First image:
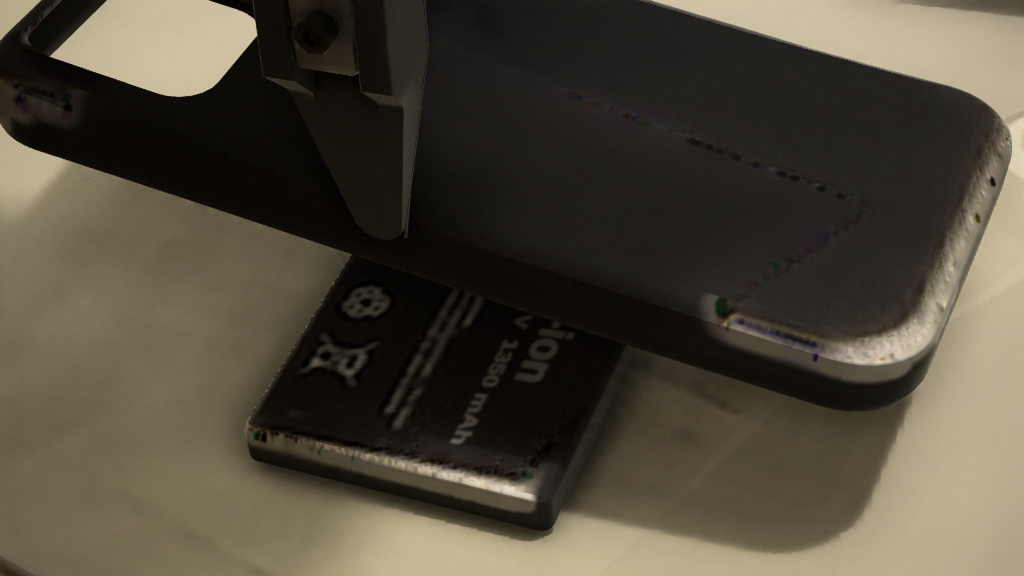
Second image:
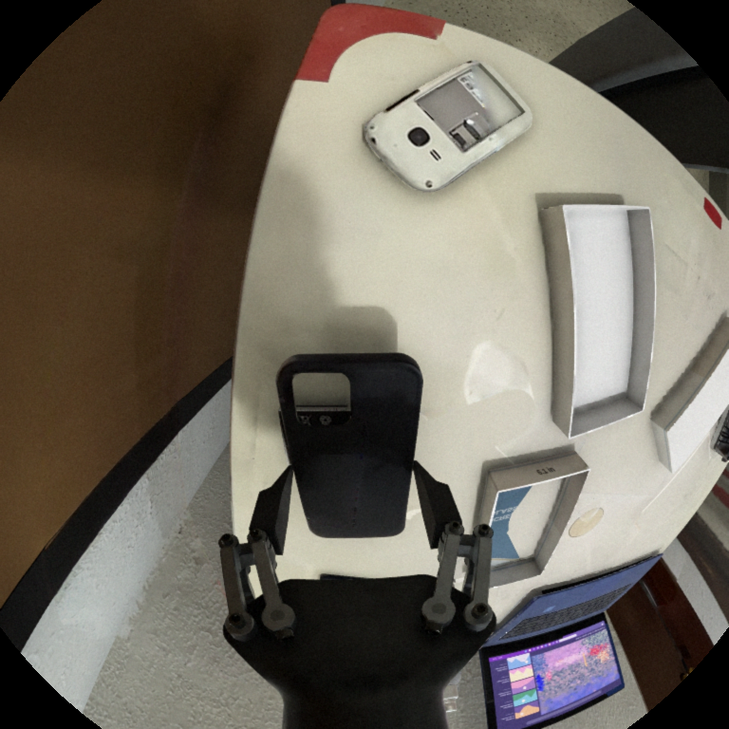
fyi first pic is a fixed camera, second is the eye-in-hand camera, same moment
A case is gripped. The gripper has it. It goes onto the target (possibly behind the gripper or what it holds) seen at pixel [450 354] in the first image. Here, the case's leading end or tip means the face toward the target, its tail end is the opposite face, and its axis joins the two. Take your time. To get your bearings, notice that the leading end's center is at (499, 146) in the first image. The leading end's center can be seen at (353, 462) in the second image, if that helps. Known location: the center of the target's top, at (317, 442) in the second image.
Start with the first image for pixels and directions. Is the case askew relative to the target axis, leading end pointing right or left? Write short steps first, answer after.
Leading end at (499, 146)
10 mm back along its center line: (504, 98)
If it were straight, that would be at (494, 98)
The difference has a component of 9.4 px right
At about 6.15 px/mm, that's 9.4 / 6.15 = 1.5 mm
Its tail end leans asin(1.5 / 10) = 9° that way, so its leading end points left
Final answer: Left
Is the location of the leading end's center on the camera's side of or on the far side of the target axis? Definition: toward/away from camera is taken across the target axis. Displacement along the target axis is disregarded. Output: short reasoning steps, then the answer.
The first image: leading end at (499, 146), target at (450, 354)
The second image: leading end at (353, 462), target at (317, 442)
Let g be the gap along the axis, d the offset away from the first image's camera, and s the offset to the right in the first image
s ≈ 11.5 mm
In the first image it looks 33.2 mm out along the axis: 0.72 g + 0.69 d - 0.02 s = 33.2
In the second image it looks 6.9 mm out along the axis: 0.59 g - 0.55 d + 0.59 s = 6.9
Solving: g = 23.0 mm, d = 24.5 mm
Final answer: Far side
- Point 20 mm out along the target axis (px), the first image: (439, 264)
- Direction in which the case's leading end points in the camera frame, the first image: [-0.09, 0.74, 0.67]
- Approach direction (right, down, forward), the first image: [0.07, 0.74, 0.67]
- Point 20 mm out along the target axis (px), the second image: (312, 459)
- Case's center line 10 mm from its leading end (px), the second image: (353, 474)
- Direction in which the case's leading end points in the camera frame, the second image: [-0.04, -0.48, 0.88]
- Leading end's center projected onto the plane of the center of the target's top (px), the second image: (355, 442)
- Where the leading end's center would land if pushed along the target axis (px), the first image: (508, 250)
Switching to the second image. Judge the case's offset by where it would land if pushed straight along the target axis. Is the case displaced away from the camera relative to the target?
No
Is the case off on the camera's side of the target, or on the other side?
the camera's side
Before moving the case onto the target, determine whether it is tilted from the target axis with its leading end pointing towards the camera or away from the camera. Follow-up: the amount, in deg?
7° towards
